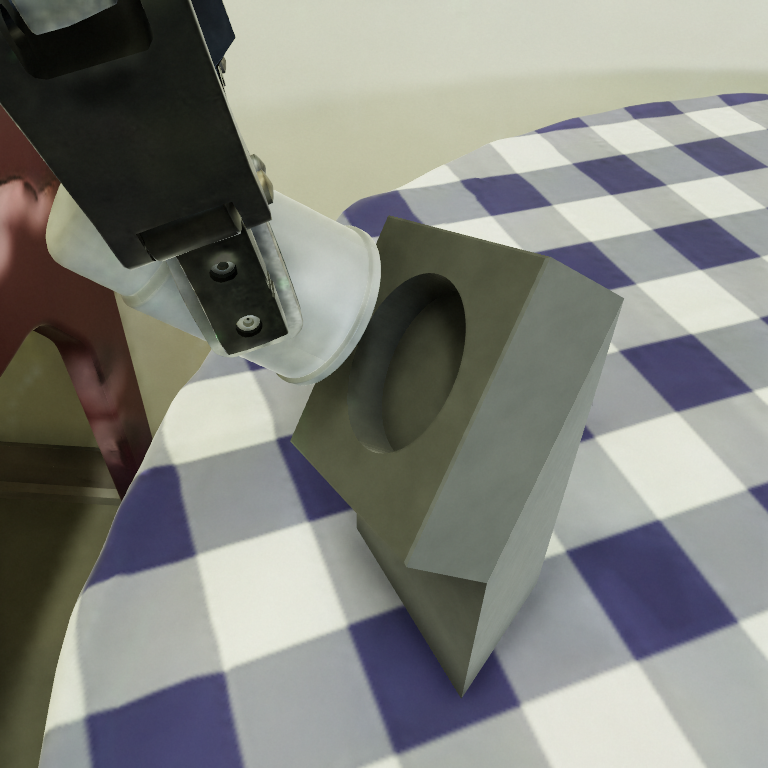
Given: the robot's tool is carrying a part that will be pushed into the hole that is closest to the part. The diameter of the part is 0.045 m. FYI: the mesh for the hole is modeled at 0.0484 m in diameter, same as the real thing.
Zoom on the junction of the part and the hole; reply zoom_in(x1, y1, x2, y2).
zoom_in(210, 160, 580, 530)
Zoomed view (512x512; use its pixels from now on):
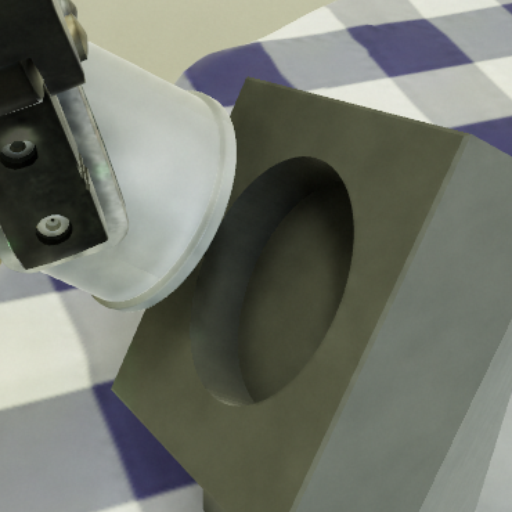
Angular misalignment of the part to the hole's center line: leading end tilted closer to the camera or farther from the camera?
Farther
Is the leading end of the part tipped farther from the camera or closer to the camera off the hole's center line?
Farther
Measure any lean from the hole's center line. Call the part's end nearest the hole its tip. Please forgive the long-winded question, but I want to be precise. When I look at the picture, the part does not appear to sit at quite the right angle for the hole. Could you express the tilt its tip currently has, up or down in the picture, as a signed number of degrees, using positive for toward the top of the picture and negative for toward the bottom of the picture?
-3°
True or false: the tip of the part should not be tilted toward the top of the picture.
False
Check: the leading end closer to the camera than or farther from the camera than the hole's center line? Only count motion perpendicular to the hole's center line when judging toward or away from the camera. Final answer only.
Farther
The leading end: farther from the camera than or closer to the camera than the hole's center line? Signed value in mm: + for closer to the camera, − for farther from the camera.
-20.3
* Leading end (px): (158,203)
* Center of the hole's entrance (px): (264,279)
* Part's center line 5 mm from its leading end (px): (138,193)
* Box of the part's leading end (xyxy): [90, 96, 237, 313]
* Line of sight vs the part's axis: 59°
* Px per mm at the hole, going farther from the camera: 2.9
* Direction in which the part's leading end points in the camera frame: [0.73, 0.31, 0.61]
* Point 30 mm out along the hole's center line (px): (126,225)
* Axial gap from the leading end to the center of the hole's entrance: 16.1 mm
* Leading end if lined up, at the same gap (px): (193,251)
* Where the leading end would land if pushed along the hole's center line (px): (225,230)
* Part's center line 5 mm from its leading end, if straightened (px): (136,194)
